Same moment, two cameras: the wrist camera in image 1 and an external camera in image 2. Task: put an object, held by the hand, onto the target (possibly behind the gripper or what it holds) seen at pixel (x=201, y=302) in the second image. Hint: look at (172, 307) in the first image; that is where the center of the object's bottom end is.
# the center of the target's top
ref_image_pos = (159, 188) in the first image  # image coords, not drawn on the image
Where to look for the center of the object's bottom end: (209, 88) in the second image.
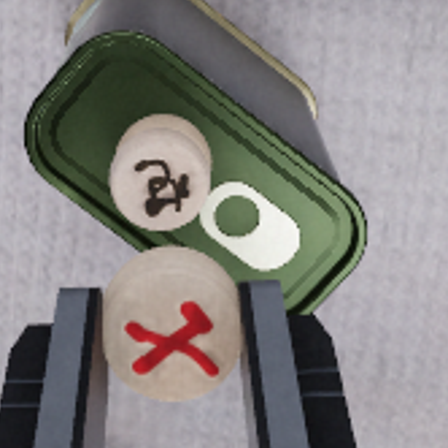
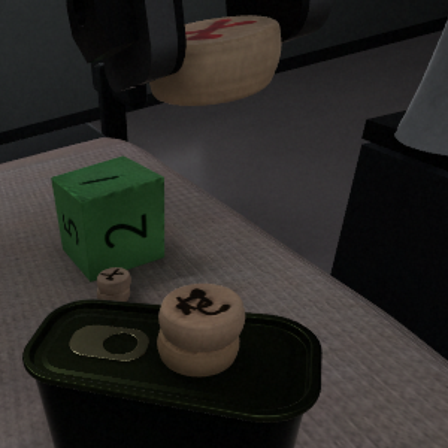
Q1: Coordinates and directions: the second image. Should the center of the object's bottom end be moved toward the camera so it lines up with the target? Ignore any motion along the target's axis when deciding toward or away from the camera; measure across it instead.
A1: no

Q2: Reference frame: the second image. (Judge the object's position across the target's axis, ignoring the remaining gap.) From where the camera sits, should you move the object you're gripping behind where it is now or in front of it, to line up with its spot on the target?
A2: Behind

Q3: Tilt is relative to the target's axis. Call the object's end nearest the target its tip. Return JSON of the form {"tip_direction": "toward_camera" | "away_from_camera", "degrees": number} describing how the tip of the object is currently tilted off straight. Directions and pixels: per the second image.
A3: {"tip_direction": "away_from_camera", "degrees": 4}

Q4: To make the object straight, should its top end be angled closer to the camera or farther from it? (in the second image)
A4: It should be angled farther from the camera.

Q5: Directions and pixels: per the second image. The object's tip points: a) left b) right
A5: a

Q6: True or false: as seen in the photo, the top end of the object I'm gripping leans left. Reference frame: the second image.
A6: False
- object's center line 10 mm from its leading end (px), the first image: (171, 338)
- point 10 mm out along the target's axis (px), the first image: (158, 207)
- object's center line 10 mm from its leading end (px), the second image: (213, 30)
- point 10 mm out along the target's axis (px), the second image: (202, 273)
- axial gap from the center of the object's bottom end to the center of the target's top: 58.1 mm
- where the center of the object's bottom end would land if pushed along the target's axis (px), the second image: (201, 315)
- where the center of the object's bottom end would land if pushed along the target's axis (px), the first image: (173, 165)

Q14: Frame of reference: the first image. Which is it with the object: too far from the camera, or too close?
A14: Too close to the camera, 6.0 mm.

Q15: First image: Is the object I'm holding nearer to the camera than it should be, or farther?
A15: It's nearer than it should be.
